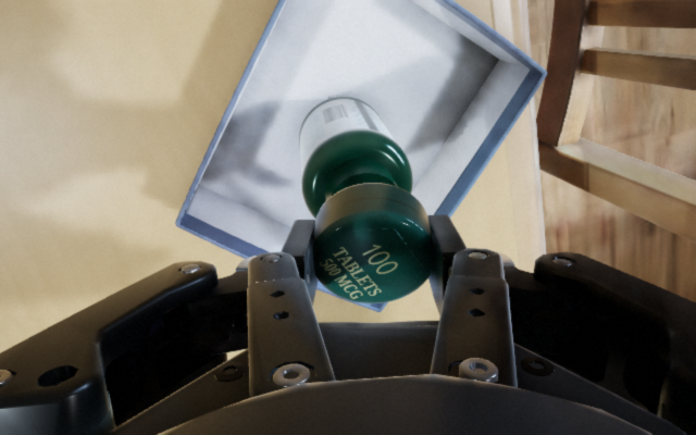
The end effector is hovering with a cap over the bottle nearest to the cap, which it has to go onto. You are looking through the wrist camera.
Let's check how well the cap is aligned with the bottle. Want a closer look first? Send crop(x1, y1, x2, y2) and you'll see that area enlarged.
crop(270, 50, 510, 290)
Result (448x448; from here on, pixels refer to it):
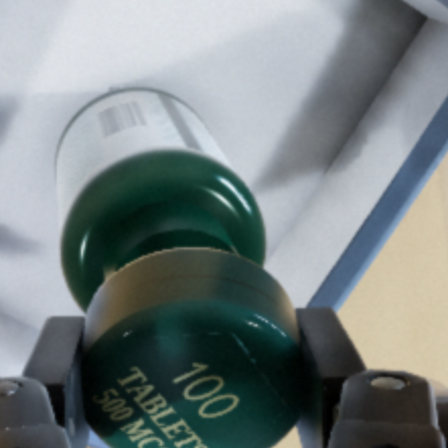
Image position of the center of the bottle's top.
(179, 296)
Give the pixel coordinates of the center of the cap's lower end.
(189, 333)
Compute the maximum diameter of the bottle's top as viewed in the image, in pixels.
144 px
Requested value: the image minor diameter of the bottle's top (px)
128 px
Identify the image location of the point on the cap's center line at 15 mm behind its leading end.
(192, 388)
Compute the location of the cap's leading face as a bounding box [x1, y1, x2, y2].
[83, 245, 296, 409]
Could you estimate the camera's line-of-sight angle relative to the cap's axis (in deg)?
40°
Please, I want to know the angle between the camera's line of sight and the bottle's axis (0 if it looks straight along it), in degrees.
25°
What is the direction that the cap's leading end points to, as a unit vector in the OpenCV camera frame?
[0.01, -0.62, 0.78]
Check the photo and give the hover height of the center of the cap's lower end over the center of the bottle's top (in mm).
29 mm
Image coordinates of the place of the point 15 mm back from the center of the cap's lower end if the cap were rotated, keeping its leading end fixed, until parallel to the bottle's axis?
(202, 372)
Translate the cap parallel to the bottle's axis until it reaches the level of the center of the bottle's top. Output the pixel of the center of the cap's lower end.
(169, 273)
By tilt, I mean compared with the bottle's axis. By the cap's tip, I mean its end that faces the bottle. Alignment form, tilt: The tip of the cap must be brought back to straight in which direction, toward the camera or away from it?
The tip must be brought back 11° away from the camera.
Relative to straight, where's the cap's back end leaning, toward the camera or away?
It's leaning away from the camera.
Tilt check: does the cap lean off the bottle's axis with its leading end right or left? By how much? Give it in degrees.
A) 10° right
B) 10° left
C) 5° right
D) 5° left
A
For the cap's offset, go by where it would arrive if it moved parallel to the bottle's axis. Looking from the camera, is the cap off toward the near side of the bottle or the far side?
Near side
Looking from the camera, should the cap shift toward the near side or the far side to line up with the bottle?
Far side
